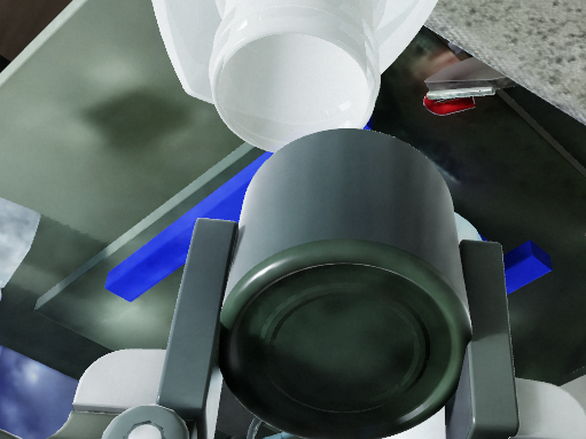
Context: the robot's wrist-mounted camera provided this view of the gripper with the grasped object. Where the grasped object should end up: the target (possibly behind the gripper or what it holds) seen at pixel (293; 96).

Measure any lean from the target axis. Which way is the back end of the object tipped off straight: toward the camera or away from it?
The back end is tipped toward the camera.

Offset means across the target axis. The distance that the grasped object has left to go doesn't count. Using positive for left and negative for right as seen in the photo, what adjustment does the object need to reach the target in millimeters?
+12.2 mm

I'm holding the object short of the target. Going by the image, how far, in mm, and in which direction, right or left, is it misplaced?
12.2 mm, right

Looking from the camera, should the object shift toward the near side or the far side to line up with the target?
Near side
